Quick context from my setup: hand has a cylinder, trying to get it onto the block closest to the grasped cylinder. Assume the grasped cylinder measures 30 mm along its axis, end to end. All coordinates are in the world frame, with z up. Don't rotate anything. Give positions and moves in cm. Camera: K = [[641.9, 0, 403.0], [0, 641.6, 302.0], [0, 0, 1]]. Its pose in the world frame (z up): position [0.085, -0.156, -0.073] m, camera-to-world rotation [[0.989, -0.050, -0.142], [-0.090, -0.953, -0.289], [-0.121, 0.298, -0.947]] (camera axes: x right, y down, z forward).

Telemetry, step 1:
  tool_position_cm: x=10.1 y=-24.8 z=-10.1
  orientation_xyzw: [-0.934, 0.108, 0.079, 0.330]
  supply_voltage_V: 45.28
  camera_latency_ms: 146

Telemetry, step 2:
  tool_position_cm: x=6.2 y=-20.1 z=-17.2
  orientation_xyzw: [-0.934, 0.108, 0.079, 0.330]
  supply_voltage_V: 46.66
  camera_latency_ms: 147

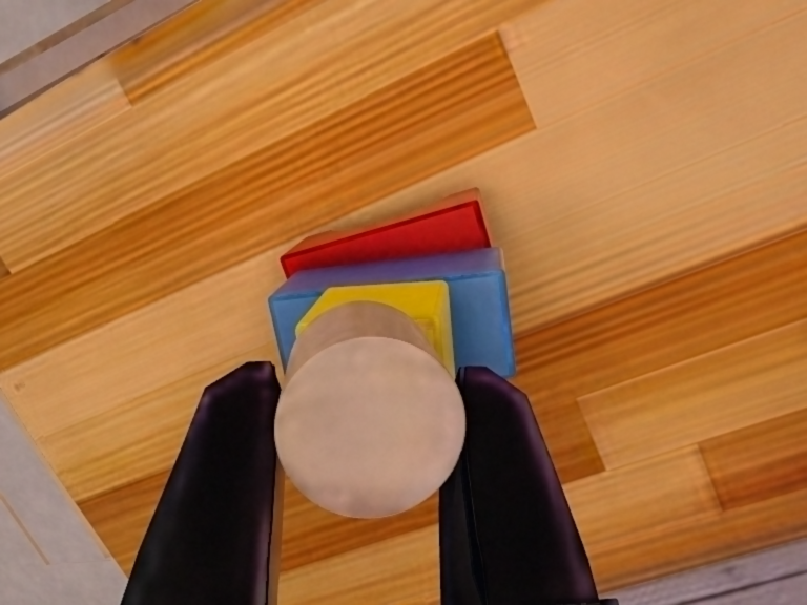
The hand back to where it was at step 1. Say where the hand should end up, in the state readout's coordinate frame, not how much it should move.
x=10.1 y=-24.8 z=-10.1
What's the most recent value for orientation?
[-0.934, 0.108, 0.079, 0.330]
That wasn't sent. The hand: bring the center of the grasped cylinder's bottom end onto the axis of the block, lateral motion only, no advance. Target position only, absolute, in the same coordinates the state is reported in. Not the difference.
x=6.2 y=-20.8 z=-17.2
